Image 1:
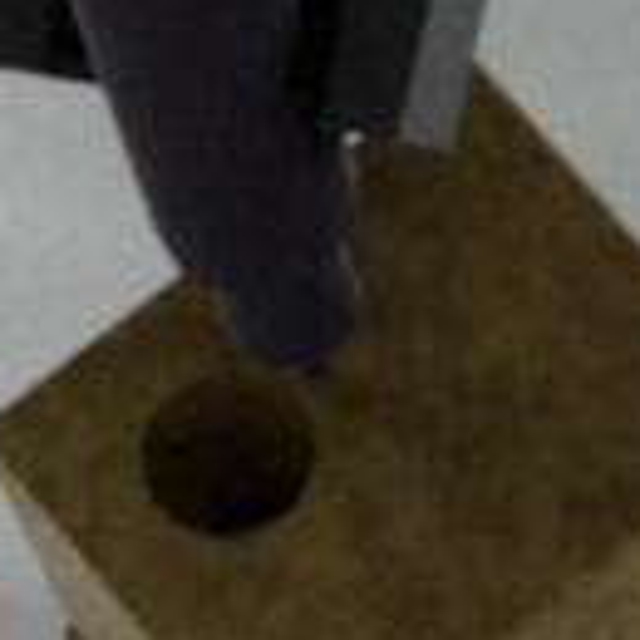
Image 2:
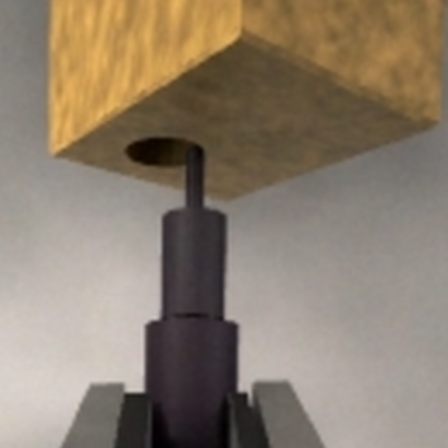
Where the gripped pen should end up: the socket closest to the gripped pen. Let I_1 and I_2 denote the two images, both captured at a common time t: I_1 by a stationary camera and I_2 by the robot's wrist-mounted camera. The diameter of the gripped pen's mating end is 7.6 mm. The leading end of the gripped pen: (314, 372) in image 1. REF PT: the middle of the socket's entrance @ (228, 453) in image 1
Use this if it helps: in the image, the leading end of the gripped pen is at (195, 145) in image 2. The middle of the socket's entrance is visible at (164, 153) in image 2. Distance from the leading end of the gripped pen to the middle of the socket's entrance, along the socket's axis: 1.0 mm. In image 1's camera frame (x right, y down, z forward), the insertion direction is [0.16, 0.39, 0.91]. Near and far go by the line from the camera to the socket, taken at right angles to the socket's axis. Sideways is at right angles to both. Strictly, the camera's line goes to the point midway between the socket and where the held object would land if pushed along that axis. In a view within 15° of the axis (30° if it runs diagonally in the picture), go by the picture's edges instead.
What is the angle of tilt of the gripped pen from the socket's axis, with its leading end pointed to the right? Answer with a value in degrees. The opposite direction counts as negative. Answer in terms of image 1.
-1

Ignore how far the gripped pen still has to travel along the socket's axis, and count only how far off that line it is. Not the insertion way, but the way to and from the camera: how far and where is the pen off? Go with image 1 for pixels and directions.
2.1 mm too far from the camera

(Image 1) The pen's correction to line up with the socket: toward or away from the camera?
Toward

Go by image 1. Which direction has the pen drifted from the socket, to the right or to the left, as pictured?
It has drifted to the right.

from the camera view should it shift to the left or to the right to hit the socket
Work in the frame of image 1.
to the left
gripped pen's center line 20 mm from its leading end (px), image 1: (257, 206)
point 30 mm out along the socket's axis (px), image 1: (128, 221)
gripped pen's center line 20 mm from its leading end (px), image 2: (192, 320)
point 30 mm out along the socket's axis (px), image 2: (159, 397)
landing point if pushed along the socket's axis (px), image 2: (196, 136)
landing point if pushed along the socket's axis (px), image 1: (317, 379)

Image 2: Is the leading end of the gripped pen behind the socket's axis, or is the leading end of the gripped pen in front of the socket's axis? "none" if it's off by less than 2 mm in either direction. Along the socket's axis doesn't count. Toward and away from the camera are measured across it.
in front
